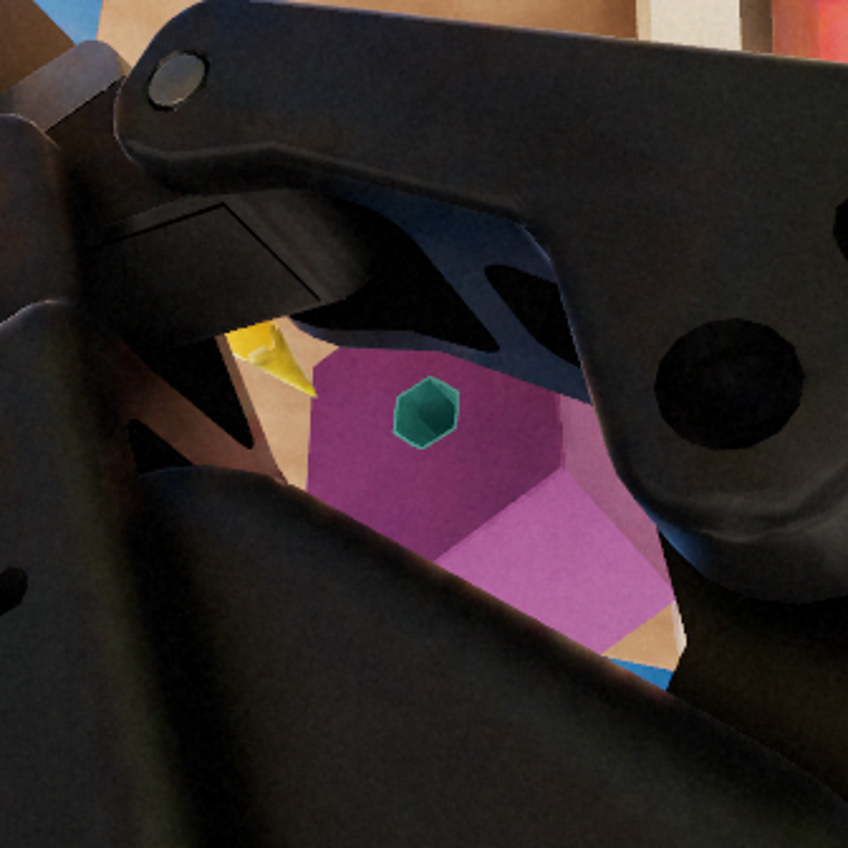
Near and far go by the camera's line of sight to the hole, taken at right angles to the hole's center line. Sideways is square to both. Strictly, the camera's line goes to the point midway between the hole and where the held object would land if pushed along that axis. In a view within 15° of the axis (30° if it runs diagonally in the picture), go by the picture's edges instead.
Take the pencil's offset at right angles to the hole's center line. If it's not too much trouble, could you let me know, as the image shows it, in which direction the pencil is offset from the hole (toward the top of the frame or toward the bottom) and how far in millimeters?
Toward the bottom of the frame, 9.4 mm
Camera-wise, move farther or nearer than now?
Nearer
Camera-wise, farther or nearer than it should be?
Farther
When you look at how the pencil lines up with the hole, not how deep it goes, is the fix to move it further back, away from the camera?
No
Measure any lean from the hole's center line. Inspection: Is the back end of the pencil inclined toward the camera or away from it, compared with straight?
The back end is inclined 2° away from the camera.
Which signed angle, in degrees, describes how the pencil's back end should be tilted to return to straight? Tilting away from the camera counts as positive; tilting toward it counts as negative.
-2°
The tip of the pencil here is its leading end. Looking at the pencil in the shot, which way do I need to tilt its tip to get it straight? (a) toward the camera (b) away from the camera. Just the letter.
b
